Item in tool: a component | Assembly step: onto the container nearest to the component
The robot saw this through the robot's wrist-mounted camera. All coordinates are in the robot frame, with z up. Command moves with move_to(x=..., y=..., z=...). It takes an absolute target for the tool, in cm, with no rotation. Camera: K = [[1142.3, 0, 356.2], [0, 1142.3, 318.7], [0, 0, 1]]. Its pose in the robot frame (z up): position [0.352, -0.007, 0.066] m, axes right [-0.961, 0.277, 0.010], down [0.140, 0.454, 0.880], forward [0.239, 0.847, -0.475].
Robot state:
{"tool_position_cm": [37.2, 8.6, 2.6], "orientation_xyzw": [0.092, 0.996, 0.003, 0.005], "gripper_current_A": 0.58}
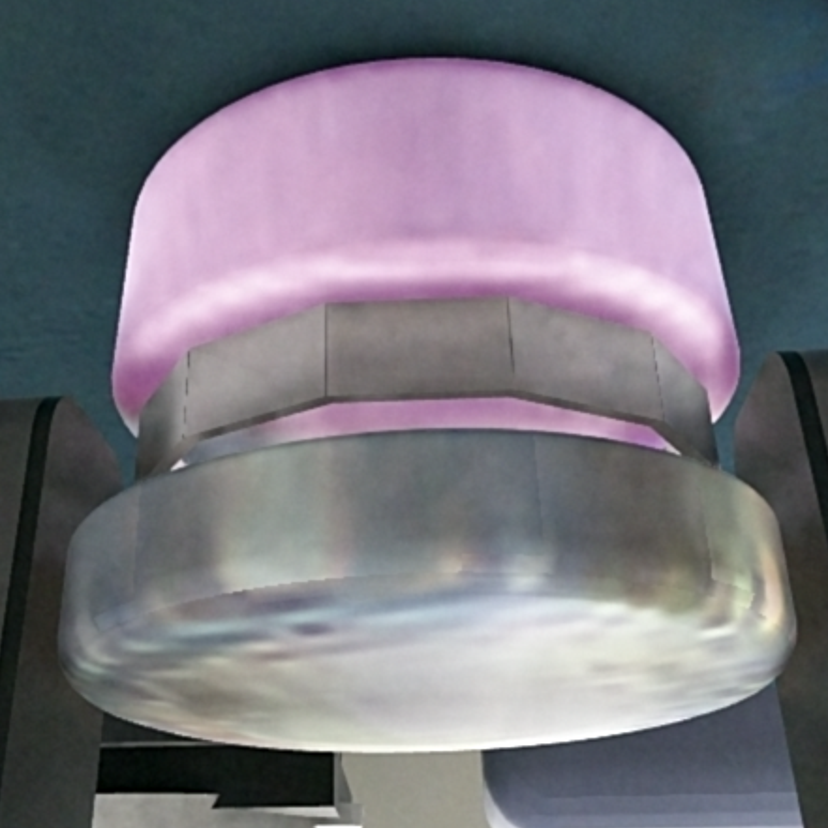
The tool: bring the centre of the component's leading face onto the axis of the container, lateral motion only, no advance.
move_to(x=37.3, y=9.2, z=2.6)

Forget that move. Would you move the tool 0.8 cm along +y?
move_to(x=37.2, y=9.4, z=2.6)
